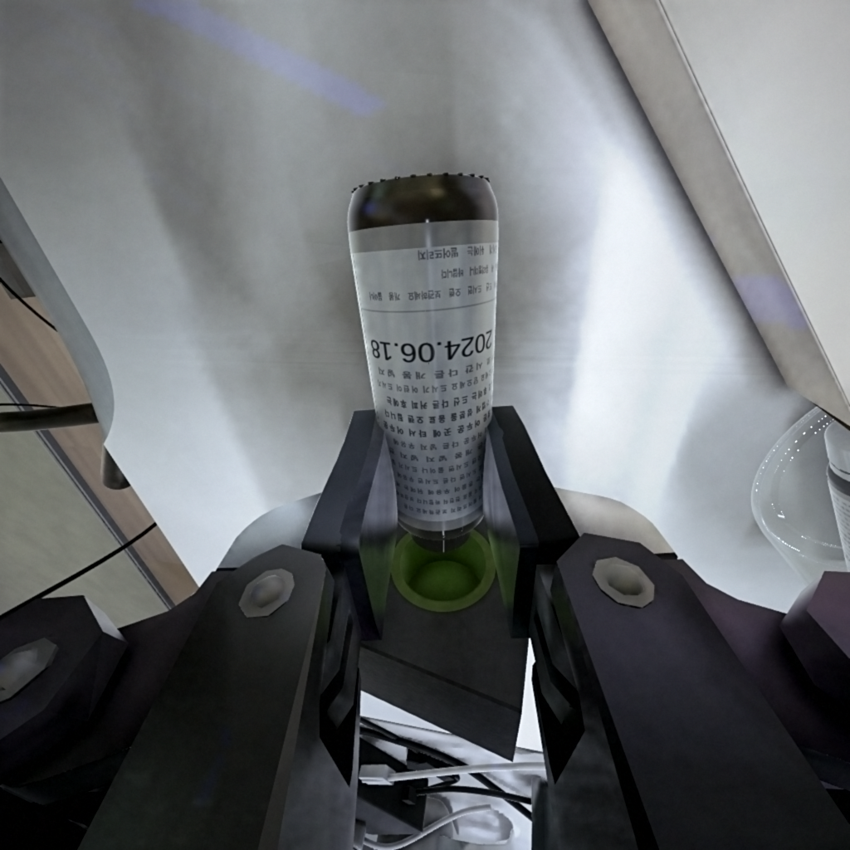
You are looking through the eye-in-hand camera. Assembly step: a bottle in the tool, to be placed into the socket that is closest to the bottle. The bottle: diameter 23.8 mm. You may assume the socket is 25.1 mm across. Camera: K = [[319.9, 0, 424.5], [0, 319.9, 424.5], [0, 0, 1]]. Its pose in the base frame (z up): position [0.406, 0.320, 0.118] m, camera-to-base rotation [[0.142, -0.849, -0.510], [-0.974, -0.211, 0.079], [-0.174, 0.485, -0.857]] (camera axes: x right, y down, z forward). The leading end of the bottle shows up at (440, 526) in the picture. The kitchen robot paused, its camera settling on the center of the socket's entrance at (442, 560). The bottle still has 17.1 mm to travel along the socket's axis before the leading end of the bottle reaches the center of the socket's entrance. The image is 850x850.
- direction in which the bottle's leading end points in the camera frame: [0.07, 0.88, 0.48]
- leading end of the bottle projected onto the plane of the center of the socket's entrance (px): (443, 569)
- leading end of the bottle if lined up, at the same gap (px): (440, 517)
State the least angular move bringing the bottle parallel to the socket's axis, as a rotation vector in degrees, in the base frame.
[0, 0, 0]
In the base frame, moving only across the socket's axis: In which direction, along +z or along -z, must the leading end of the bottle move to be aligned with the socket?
-z
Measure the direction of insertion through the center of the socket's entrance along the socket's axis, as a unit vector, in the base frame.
[-0.98, -0.21, 0.00]
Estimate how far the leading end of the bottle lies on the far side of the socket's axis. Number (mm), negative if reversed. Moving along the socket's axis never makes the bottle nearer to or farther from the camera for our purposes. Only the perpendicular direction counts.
-3.3
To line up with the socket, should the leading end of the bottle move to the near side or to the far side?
far side
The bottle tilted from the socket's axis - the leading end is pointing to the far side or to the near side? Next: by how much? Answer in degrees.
near side, 0.2 degrees
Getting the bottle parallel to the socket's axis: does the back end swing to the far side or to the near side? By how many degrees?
near side, 0.2 degrees
